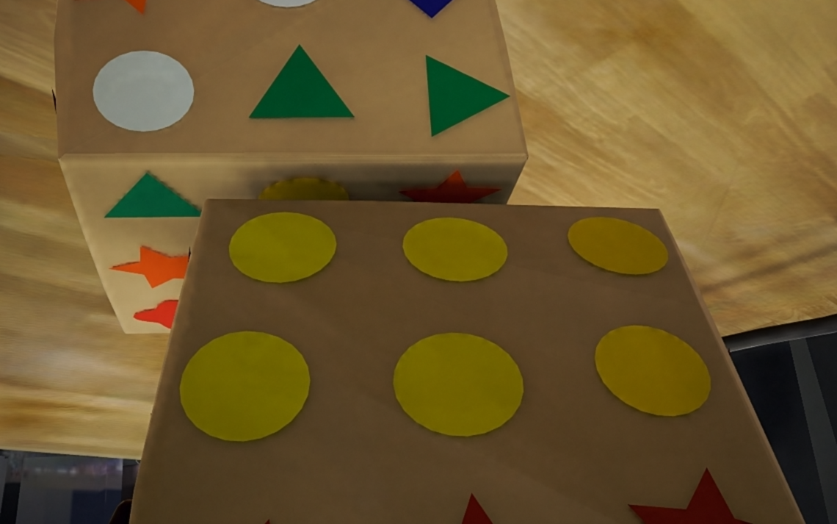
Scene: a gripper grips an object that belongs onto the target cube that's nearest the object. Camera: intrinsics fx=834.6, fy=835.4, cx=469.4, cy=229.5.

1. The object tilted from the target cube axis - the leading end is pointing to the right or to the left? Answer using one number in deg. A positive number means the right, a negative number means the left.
1.1
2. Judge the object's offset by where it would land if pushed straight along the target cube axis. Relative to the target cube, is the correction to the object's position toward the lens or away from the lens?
Away from the lens
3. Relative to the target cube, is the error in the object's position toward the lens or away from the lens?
Toward the lens
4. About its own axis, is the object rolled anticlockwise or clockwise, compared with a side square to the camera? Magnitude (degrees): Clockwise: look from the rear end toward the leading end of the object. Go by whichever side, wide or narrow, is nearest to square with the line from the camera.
10.0 degrees clockwise
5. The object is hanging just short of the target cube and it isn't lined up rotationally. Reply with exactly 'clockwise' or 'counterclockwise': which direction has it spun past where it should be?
counterclockwise
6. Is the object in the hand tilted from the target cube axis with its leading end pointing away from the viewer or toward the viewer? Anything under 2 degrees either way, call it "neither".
away
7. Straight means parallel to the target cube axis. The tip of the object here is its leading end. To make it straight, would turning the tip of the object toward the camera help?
Yes
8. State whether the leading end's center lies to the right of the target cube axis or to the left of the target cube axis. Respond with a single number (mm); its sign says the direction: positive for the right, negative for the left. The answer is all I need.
16.8
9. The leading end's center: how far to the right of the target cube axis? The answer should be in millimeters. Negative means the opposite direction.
16.8
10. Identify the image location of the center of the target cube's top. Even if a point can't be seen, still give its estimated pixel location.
(298, 265)
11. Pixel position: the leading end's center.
(422, 348)
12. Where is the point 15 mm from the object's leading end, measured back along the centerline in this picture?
(433, 439)
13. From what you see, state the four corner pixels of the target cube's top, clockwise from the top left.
(47, 164), (532, 165), (448, 325), (122, 340)
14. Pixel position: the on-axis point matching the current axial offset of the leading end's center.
(303, 365)
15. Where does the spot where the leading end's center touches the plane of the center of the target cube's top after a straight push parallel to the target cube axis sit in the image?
(411, 249)
